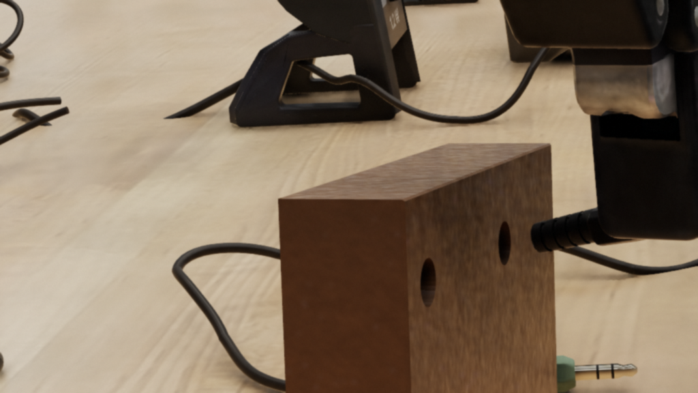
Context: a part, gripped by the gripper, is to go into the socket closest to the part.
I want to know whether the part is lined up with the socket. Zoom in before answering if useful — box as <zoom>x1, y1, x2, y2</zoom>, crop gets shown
<zoom>440, 150, 640, 350</zoom>
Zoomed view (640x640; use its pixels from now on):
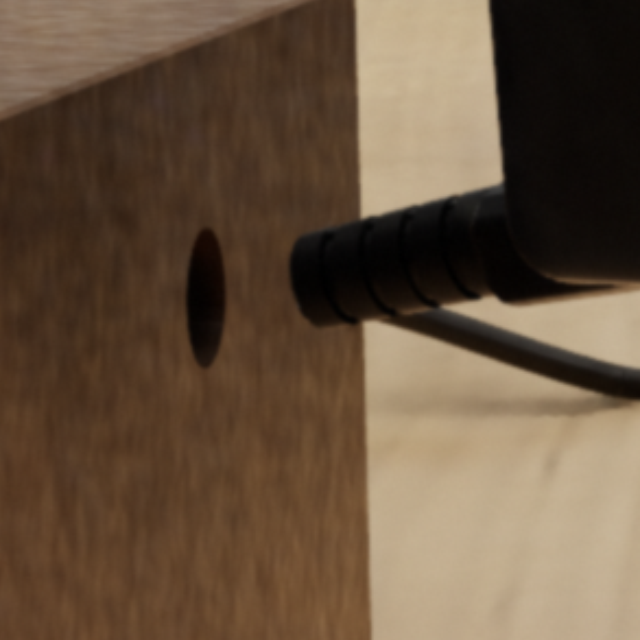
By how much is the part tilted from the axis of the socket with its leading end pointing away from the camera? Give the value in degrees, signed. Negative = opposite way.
14
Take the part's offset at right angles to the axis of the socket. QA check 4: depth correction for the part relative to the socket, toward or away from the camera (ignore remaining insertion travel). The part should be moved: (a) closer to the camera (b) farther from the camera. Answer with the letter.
b
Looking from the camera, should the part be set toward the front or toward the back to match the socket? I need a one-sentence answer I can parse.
It should be set toward the back.
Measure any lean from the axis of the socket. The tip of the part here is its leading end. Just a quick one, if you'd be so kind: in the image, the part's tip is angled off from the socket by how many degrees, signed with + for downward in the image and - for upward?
+12°
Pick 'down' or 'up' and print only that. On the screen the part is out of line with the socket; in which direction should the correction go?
down
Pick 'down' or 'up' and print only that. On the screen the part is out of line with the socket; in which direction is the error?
up
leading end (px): (310, 283)
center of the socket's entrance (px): (206, 298)
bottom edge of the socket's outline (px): (205, 369)
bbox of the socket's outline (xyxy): [186, 227, 225, 368]
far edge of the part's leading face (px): (334, 280)
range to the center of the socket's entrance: 44.2 cm
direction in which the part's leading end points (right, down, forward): [-0.81, 0.21, 0.55]
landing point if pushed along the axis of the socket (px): (196, 281)
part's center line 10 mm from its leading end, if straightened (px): (462, 285)
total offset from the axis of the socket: 2.6 mm
